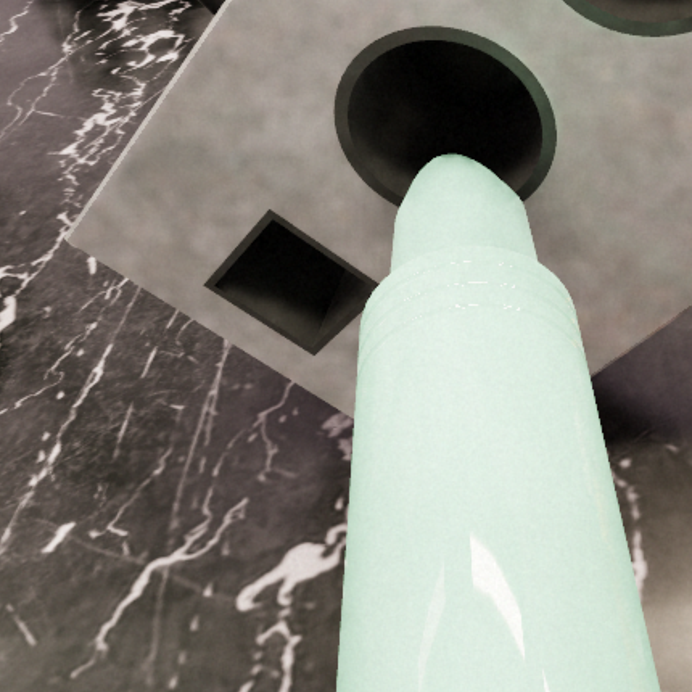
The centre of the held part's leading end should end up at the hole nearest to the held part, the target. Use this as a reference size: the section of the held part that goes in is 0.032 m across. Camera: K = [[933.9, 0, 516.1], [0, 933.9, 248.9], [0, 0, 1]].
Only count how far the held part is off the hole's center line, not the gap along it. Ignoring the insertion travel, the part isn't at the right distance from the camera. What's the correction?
Bring it closer to the camera.
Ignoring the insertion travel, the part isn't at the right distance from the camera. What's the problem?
It's too far from the camera.
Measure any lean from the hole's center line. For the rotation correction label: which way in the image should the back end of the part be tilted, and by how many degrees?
Left, 12.2°
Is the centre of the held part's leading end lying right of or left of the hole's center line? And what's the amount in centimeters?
Right, 0.6 cm
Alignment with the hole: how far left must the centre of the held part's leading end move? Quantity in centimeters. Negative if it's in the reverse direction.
0.6
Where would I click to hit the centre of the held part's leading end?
(458, 189)
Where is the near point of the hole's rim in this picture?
(471, 46)
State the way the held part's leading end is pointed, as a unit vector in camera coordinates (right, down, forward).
[-0.09, -0.63, 0.77]
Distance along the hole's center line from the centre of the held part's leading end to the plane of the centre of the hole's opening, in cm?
0.2 cm
